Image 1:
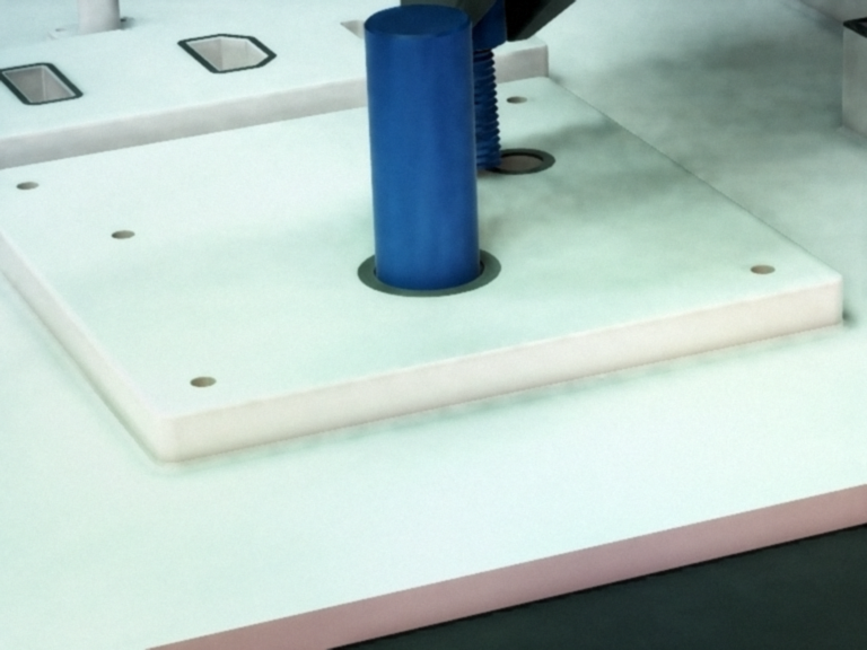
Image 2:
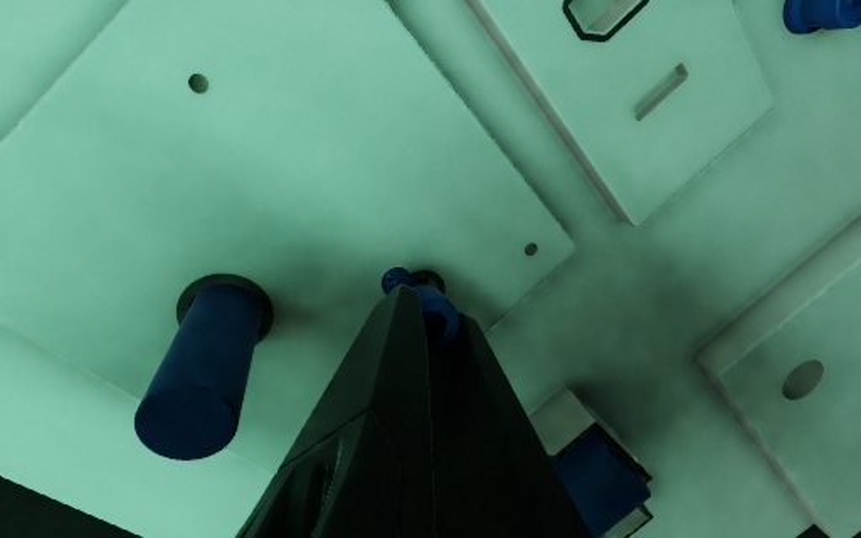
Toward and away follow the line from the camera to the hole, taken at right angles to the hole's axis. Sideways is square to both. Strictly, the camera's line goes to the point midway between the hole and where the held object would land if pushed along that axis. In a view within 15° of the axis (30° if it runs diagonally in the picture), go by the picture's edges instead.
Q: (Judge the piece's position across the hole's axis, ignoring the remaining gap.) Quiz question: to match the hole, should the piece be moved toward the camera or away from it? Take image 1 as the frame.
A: Away from it
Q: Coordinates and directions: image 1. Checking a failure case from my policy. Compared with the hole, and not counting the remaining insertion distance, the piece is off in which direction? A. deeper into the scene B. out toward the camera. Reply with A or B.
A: B
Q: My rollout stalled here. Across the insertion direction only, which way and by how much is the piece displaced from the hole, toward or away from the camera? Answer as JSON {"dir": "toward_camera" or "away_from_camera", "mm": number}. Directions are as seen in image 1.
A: {"dir": "toward_camera", "mm": 5.4}
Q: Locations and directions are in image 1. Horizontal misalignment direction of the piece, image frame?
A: left
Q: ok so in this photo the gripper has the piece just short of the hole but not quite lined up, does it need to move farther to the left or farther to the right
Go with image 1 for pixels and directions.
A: farther to the right
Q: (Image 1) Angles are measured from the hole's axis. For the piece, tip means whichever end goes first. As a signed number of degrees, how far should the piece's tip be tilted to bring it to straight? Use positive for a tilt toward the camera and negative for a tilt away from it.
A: -7°
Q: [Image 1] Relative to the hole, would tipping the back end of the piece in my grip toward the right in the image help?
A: Yes
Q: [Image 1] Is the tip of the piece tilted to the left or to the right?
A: The tip is tilted to the right.
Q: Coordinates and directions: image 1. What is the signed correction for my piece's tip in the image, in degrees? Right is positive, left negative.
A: -2°
